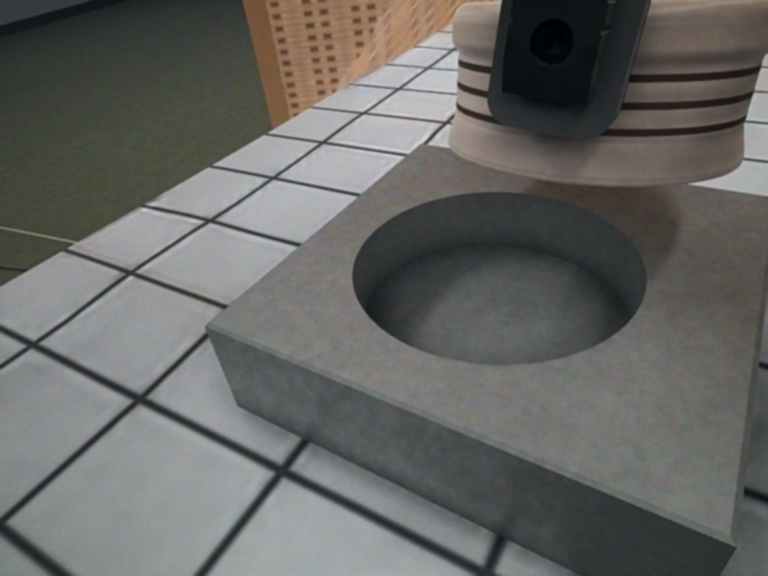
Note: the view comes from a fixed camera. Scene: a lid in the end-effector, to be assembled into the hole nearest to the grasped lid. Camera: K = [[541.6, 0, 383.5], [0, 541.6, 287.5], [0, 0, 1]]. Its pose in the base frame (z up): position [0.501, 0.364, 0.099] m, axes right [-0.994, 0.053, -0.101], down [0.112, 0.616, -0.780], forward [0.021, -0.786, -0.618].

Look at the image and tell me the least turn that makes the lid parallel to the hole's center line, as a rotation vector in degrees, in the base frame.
[-10, 5, 0]

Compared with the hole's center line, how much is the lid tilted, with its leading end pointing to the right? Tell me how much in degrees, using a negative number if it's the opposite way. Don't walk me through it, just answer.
-2

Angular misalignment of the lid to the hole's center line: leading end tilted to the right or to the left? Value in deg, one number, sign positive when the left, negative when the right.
2

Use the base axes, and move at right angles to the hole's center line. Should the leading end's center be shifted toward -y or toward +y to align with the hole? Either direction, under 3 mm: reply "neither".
+y

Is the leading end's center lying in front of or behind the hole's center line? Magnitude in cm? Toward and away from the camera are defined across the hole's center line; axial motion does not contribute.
behind, 2.43 cm

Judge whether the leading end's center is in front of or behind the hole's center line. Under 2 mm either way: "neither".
behind

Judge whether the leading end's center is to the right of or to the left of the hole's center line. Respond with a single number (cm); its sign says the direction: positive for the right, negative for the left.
1.87

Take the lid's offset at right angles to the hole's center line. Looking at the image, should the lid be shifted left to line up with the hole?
Yes

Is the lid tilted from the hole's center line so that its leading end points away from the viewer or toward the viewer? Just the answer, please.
toward

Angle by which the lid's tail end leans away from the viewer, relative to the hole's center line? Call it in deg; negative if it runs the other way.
11

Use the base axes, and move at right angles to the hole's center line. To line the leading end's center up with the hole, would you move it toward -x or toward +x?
+x
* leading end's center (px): [584, 145]
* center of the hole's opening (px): [492, 261]
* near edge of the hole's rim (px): [473, 363]
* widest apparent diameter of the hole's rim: 294 px
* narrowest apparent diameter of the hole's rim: 172 px
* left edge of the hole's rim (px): [358, 251]
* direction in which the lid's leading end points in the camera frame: [0.02, 0.88, 0.47]
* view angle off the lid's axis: 77°
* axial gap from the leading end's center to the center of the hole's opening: 1.80 cm
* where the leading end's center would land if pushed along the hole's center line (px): [575, 211]
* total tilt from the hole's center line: 11°
